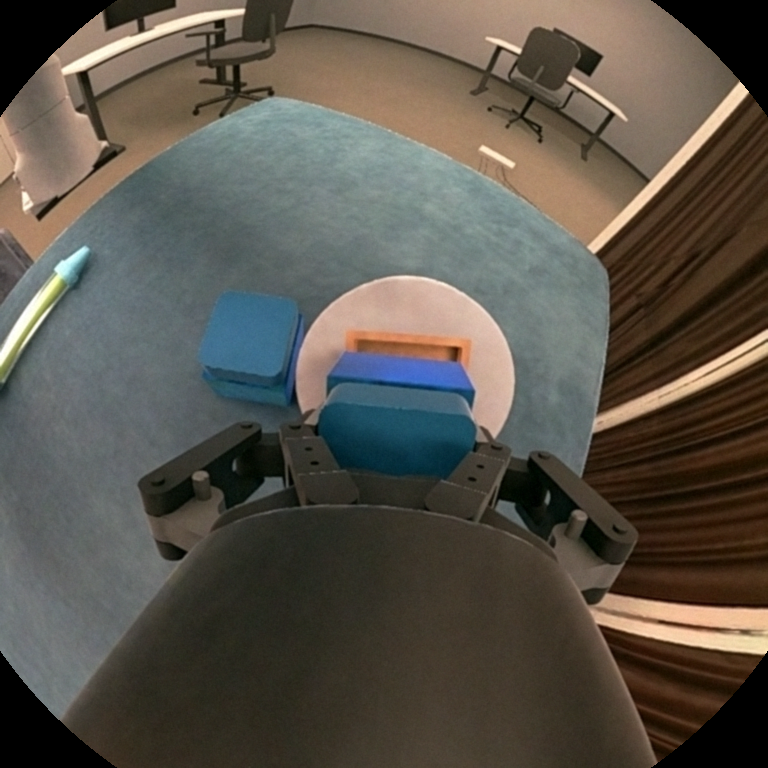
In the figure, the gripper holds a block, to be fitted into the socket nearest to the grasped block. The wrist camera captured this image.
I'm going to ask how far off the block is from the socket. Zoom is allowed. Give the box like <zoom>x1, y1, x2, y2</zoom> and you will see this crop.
<zoom>280, 240, 530, 490</zoom>
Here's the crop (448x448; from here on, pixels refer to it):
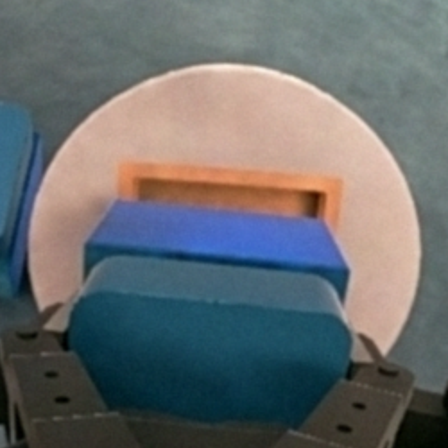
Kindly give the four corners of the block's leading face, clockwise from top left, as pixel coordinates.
(113, 198), (327, 220), (294, 398), (108, 379)
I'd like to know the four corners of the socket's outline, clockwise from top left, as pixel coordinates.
(132, 176), (327, 191), (302, 360), (129, 346)
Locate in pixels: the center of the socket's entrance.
(223, 274)
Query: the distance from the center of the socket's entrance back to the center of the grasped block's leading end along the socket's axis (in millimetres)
22 mm
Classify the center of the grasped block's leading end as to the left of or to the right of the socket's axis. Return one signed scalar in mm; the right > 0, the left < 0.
-3
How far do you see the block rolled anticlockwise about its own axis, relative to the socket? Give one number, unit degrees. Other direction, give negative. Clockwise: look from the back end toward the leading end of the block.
-1
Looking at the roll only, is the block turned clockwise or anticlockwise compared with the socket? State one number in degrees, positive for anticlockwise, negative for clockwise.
-1
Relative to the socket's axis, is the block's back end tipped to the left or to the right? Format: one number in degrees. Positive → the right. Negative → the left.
1
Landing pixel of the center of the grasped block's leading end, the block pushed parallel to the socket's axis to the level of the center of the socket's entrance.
(213, 277)
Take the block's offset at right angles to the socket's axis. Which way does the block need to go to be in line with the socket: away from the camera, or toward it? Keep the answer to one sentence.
It needs to go toward the camera.
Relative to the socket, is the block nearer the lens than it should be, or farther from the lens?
Farther
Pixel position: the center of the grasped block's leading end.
(210, 306)
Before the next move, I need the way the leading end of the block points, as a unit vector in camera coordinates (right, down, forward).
[0.07, -0.36, 0.93]
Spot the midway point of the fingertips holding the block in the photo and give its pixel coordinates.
(208, 337)
